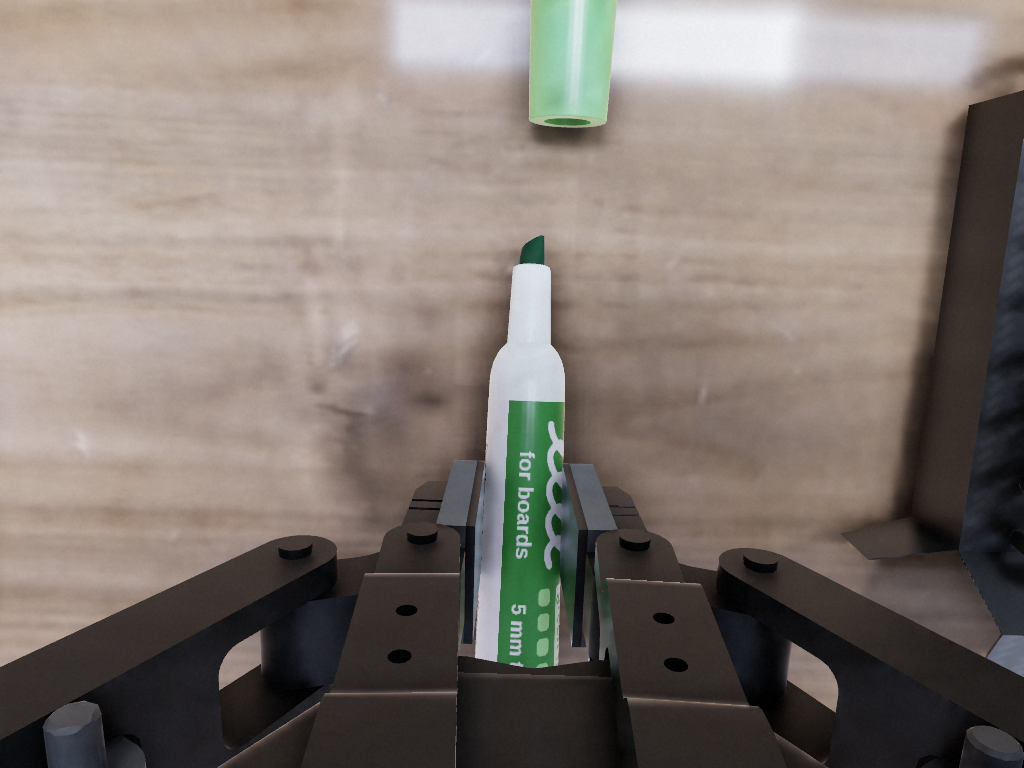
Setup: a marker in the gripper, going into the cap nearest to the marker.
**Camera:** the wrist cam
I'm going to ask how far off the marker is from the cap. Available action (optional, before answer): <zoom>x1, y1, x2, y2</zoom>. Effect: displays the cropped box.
<zoom>400, 60, 730, 390</zoom>
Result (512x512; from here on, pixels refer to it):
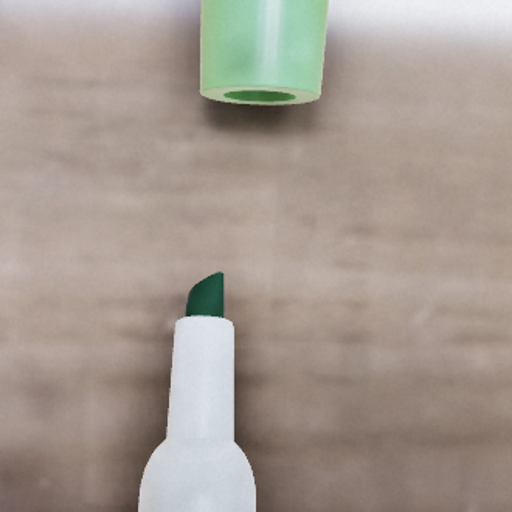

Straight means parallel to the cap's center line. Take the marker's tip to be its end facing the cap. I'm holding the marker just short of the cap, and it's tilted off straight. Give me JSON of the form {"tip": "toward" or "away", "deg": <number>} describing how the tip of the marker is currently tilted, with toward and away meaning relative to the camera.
{"tip": "away", "deg": 12}

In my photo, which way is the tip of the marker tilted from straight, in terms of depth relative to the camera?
Away from the camera

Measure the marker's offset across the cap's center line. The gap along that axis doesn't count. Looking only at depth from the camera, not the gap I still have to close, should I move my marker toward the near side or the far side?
Toward the near side.

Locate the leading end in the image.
(212, 272)

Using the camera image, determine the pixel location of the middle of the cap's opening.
(259, 96)

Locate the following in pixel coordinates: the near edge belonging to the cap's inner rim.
(260, 90)

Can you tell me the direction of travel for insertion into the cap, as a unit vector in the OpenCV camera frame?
[0.04, -0.98, -0.20]

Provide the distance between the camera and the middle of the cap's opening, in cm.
15.8 cm

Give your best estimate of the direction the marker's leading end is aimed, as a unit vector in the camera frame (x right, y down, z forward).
[0.04, -1.00, 0.01]

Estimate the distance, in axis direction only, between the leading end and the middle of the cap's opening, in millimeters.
22.8

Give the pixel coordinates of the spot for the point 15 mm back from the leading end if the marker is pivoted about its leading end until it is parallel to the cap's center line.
(207, 381)

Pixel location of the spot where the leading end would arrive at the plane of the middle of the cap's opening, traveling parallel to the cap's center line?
(220, 97)
